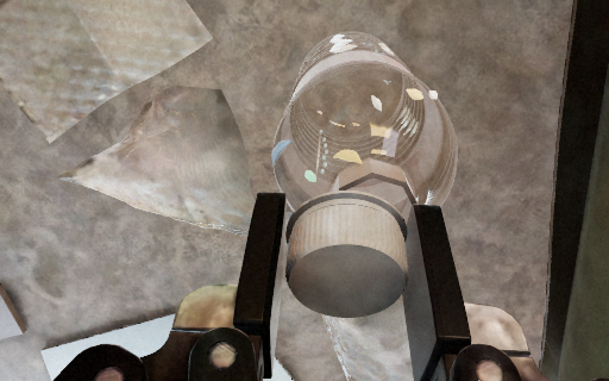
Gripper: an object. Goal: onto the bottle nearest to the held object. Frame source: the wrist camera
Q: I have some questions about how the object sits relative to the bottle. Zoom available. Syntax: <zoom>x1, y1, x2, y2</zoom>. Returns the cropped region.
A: <zoom>200, 91, 490, 381</zoom>
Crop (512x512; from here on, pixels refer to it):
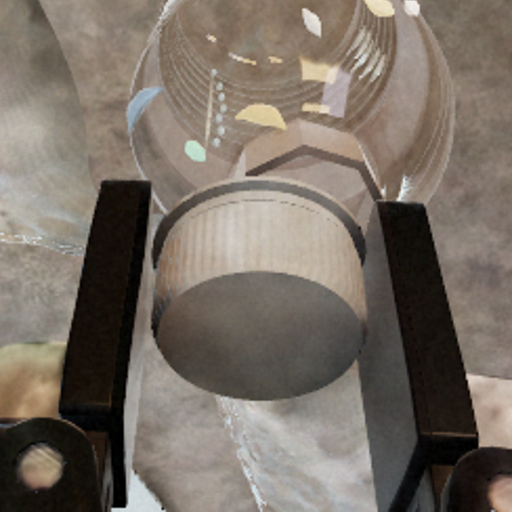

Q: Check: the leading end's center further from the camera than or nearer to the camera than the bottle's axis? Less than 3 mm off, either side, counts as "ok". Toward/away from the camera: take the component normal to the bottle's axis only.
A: ok

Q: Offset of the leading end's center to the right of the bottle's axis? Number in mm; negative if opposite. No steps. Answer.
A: -8

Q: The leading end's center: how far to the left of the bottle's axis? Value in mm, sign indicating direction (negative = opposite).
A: 8

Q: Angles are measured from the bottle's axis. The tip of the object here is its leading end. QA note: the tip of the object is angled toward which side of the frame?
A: Right

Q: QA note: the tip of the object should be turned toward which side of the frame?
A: Left

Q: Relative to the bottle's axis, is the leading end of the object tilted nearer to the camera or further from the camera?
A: Nearer

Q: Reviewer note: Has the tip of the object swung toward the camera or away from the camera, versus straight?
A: The tip has swung 18.2° toward the camera.

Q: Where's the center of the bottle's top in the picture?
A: (308, 221)

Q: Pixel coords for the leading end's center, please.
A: (258, 254)

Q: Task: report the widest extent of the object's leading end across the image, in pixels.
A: 213

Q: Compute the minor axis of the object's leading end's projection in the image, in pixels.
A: 148

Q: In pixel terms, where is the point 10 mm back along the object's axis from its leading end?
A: (258, 308)

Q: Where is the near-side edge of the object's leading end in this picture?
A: (244, 175)

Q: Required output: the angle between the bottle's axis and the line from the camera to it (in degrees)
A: 25.8

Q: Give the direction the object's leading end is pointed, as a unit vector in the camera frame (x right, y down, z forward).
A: [0.05, -0.65, 0.75]

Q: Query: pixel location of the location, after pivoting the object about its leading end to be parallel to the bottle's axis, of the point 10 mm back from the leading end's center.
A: (259, 289)

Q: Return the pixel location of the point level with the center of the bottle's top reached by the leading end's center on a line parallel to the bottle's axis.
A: (256, 232)
